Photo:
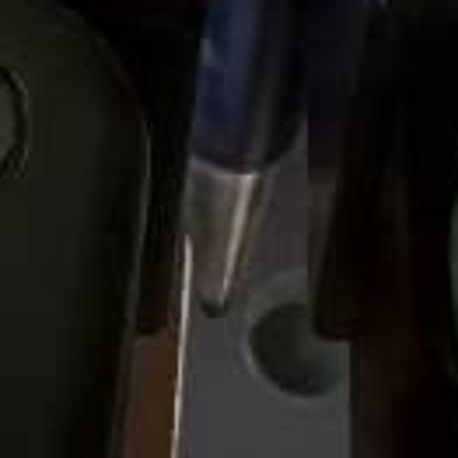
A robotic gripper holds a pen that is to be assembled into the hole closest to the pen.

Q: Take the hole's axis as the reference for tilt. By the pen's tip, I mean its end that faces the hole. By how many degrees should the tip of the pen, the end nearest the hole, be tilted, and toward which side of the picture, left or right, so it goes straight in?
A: 3.9° to the right

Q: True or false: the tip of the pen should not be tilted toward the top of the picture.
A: False

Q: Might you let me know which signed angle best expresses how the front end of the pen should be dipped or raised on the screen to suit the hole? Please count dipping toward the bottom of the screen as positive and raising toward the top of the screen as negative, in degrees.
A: -27.2°

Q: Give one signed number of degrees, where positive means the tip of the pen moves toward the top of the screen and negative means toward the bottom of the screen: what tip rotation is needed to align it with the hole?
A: 27.2

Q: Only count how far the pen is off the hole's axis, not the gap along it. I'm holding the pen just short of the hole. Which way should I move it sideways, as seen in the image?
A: Right.

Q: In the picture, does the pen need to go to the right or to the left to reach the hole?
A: It needs to go to the right.

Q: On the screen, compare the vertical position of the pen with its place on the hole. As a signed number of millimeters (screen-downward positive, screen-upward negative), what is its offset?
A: -0.9 mm

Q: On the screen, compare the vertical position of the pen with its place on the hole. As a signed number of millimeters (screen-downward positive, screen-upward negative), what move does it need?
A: +0.9 mm
